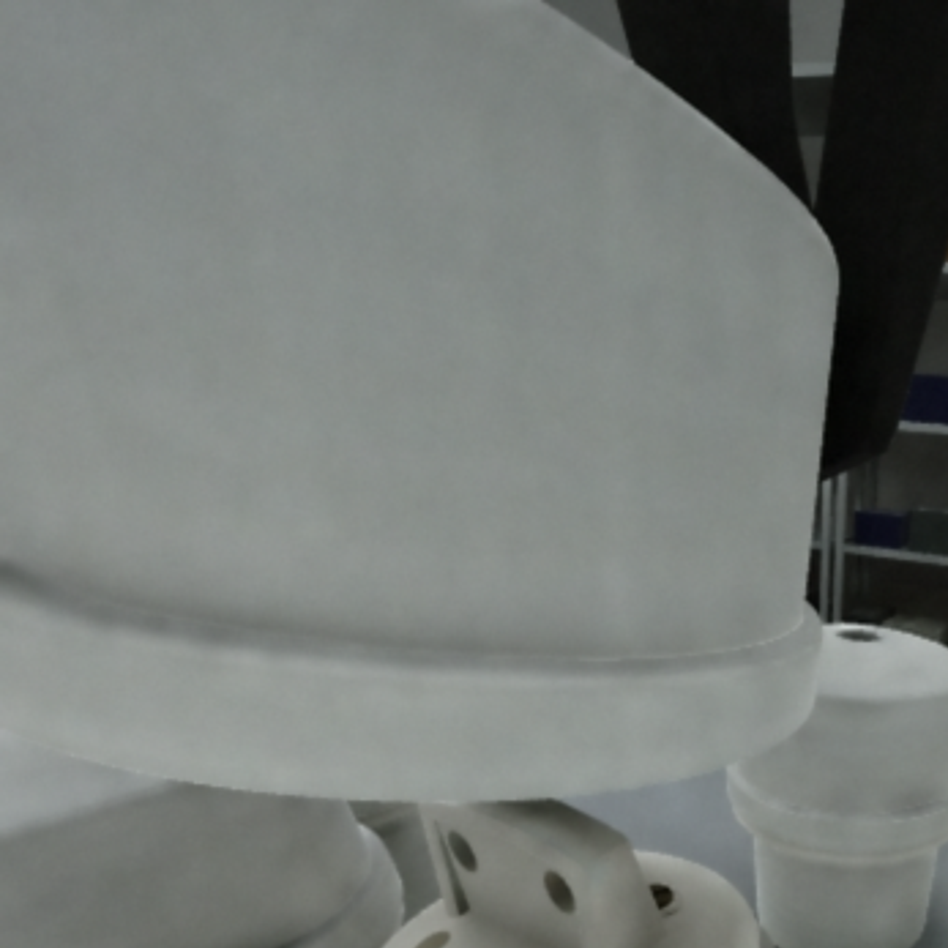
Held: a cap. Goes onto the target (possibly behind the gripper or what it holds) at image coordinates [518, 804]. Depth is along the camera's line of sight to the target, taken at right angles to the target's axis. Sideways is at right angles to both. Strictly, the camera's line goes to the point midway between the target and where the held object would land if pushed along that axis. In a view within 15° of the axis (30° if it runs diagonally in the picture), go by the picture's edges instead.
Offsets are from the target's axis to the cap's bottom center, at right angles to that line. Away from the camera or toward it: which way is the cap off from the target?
toward
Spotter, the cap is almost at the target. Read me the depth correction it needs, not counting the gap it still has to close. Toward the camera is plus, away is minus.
-5.6 mm
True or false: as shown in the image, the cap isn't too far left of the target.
True
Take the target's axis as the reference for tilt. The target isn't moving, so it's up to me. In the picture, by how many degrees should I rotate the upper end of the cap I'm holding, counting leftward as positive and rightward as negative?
6°
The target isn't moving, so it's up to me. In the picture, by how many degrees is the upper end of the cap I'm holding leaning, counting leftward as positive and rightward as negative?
-6°
